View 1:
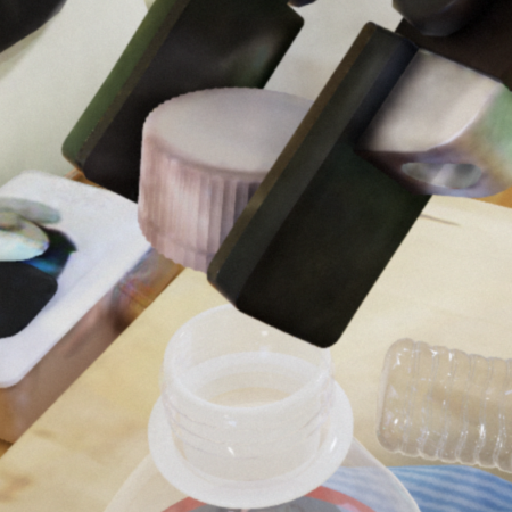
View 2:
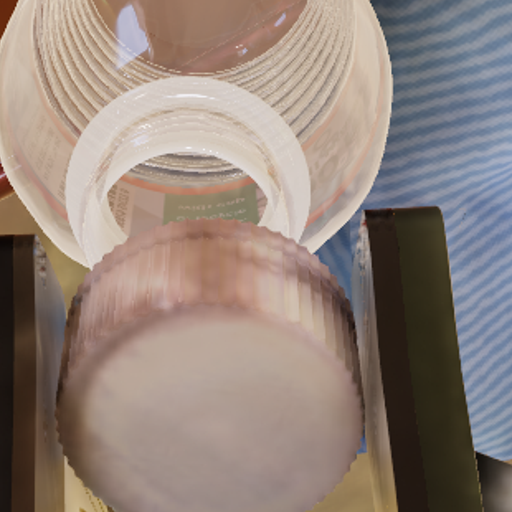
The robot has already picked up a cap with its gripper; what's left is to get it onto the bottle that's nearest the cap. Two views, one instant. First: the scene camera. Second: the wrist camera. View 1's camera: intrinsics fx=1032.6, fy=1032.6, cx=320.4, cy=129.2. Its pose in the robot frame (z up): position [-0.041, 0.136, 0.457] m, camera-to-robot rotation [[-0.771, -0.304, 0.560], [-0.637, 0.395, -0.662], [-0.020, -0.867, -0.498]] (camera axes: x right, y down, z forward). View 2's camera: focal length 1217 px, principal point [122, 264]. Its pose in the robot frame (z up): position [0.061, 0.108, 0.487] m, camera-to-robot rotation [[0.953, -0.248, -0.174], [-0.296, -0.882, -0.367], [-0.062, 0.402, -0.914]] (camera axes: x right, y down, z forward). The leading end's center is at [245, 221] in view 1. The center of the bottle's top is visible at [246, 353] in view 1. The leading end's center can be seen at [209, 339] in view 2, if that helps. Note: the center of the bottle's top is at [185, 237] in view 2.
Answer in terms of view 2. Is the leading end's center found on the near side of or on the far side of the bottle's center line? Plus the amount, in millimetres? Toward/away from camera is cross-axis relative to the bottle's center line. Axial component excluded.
far side, 3 mm
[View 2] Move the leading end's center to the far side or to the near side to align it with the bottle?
near side
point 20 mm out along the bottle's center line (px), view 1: [238, 245]
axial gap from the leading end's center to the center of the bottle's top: 21 mm
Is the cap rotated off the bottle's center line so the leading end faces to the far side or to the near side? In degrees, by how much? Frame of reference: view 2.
near side, 8 deg
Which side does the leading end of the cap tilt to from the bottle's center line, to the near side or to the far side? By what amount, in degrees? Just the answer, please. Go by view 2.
near side, 8 deg
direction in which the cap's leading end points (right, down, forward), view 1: [-0.10, 0.90, 0.43]
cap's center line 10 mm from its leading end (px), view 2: [208, 398]
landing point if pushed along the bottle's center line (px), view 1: [252, 336]
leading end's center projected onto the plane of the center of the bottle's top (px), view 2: [208, 259]
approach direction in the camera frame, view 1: [0.02, 0.87, 0.50]
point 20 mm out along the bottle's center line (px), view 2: [182, 310]
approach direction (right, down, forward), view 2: [0.06, -0.40, 0.91]
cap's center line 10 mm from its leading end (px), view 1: [250, 159]
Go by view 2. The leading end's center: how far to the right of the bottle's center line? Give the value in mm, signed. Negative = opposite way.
3
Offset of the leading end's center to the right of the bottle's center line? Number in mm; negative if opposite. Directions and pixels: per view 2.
3
